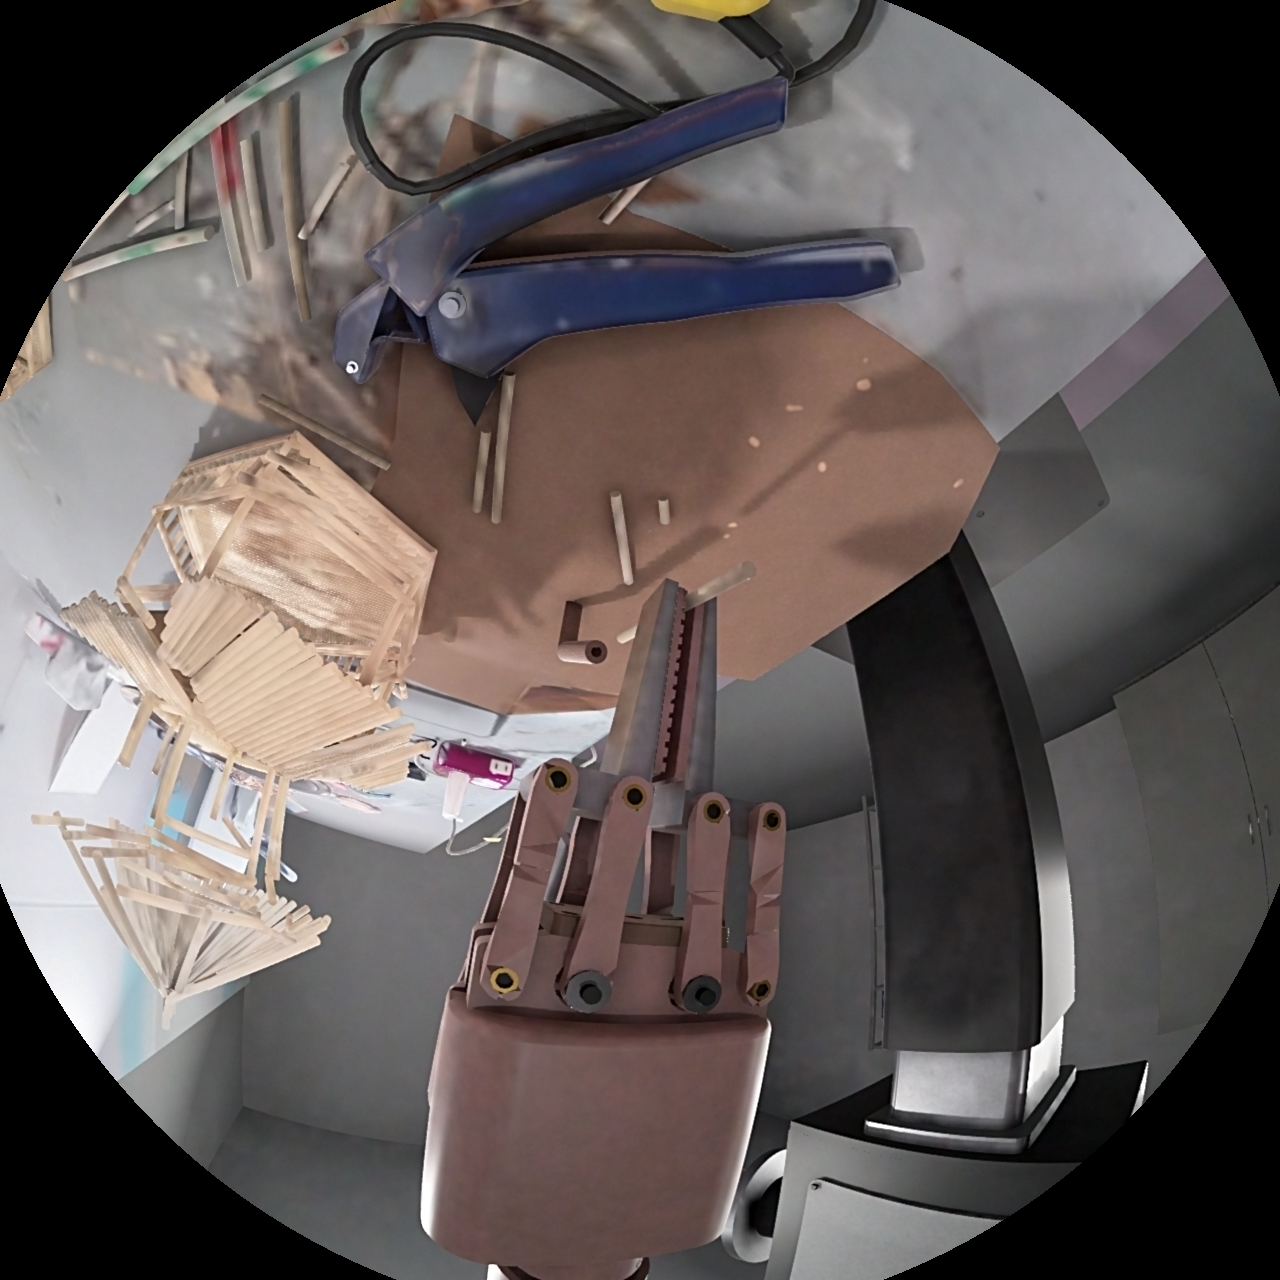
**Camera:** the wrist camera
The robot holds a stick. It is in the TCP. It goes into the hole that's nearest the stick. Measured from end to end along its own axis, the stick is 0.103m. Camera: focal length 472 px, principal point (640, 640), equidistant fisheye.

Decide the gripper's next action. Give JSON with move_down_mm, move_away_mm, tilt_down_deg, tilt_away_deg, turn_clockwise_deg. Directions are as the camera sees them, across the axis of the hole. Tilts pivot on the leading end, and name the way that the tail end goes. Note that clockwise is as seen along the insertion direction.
{"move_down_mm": 5.9, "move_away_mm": -7.6, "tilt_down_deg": 8, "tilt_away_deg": 4, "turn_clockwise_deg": 0}
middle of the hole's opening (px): (596, 651)
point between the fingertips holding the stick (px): (677, 609)
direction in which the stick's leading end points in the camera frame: [-0.33, 0.16, 0.93]
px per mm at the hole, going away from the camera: 2.1
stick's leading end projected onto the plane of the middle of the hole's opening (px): (611, 638)
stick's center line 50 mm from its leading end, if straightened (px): (675, 635)
